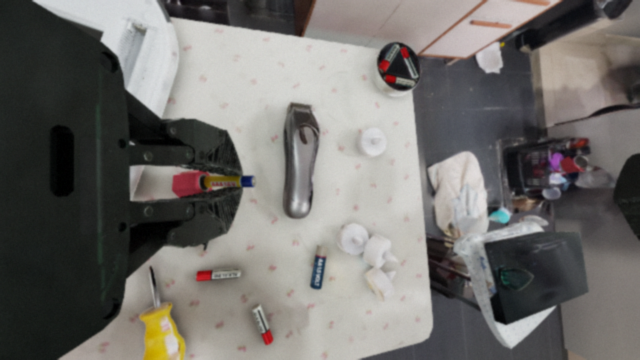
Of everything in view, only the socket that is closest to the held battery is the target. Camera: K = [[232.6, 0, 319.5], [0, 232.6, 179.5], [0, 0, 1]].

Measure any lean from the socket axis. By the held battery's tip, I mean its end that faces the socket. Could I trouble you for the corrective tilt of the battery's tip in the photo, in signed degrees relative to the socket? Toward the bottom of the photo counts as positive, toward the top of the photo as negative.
+6°
